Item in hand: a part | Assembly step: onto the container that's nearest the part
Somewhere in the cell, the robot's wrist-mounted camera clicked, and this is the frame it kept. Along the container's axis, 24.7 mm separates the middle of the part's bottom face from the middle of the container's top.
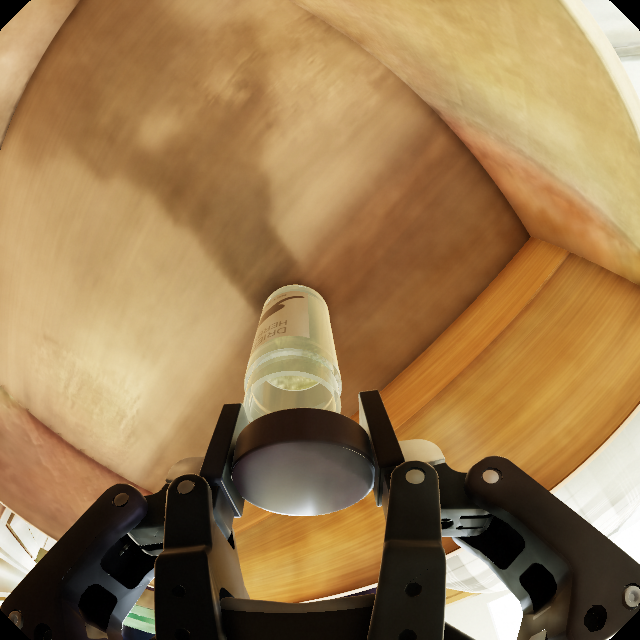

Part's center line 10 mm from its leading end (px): [304, 480]
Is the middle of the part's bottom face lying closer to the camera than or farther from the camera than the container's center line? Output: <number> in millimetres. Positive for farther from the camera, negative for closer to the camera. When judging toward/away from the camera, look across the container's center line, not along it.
-3.1
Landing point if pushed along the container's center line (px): [302, 404]
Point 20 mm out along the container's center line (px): [291, 449]
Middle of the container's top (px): [292, 410]
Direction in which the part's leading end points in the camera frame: [-0.06, -0.45, 0.89]
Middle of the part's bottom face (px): [303, 455]
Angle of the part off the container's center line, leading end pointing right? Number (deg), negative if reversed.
0.4
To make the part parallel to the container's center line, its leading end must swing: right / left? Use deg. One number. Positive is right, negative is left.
-0.4
